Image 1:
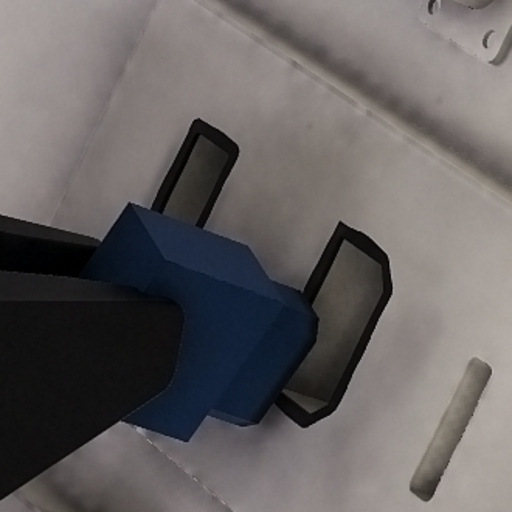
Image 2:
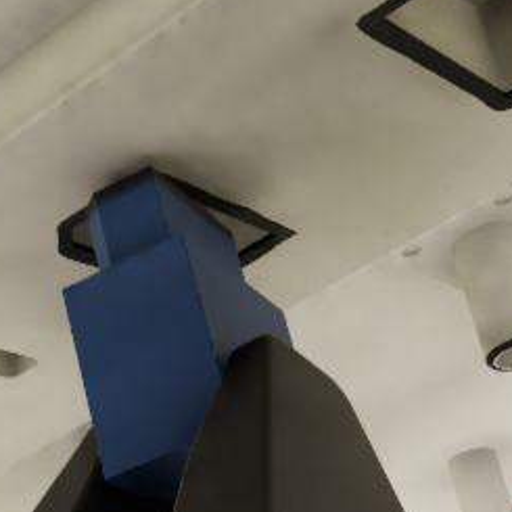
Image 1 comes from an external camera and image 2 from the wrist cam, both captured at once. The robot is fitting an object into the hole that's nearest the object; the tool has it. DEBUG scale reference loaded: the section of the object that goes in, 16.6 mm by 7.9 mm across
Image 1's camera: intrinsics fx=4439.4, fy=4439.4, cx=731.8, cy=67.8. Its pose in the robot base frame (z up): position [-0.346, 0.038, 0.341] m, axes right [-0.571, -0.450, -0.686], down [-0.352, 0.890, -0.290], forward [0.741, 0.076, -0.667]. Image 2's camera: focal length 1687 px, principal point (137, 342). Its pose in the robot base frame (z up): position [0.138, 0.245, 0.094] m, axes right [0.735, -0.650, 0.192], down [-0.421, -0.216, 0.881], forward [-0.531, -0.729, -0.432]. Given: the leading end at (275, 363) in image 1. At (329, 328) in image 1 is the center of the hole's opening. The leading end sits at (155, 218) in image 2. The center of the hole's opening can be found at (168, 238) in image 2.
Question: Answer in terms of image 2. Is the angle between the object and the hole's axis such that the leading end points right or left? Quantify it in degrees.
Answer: 1 deg left
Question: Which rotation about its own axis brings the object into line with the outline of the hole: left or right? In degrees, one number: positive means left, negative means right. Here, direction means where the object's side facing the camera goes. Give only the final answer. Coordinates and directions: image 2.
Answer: 14
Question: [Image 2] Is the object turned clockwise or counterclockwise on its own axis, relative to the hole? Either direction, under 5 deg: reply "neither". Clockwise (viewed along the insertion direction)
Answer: Clockwise
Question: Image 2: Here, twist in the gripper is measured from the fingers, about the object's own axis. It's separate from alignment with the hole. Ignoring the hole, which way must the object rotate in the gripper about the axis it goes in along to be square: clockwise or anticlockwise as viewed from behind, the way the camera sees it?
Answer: anticlockwise
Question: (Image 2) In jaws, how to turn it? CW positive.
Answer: -13°
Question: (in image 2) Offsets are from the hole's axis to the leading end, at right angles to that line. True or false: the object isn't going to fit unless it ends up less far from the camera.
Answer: False
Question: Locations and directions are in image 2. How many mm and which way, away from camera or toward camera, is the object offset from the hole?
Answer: 7.9 mm toward the camera.
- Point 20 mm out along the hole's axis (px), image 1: (200, 285)
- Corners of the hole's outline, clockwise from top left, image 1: (340, 235), (392, 272), (319, 423), (268, 383)
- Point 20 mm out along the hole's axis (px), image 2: (212, 425)
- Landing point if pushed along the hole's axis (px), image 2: (151, 199)
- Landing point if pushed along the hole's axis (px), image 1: (287, 367)
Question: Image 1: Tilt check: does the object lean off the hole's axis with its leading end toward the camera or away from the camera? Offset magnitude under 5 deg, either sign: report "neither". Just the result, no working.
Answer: neither
